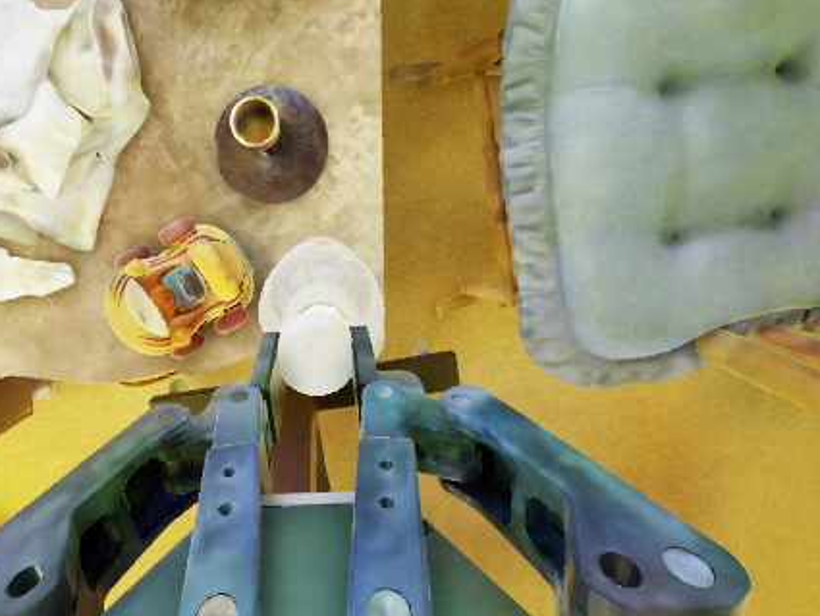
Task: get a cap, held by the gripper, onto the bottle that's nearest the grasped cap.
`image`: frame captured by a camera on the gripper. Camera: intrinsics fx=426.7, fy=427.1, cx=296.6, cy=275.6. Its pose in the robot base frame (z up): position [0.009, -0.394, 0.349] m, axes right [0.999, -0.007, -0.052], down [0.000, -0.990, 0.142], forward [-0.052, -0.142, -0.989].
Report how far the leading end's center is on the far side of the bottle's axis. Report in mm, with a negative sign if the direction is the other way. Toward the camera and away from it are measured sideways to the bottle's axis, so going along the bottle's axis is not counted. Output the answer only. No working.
0
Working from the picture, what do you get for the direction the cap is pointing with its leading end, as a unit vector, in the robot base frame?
[0.00, 0.09, -1.00]
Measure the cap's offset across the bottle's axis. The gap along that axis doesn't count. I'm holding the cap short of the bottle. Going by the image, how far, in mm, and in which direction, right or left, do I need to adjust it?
2 mm, right
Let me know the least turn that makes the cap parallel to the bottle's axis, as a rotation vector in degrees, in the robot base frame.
[-5, 0, 0]
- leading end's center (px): (316, 348)
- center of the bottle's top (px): (321, 335)
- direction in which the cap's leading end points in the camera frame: [0.05, -0.23, 0.97]
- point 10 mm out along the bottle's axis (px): (321, 342)
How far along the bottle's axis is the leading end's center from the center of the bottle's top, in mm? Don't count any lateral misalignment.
Can't tell exactly from this far: roughly 8 to 26 mm. A closer look would help.
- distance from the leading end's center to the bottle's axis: 2 mm
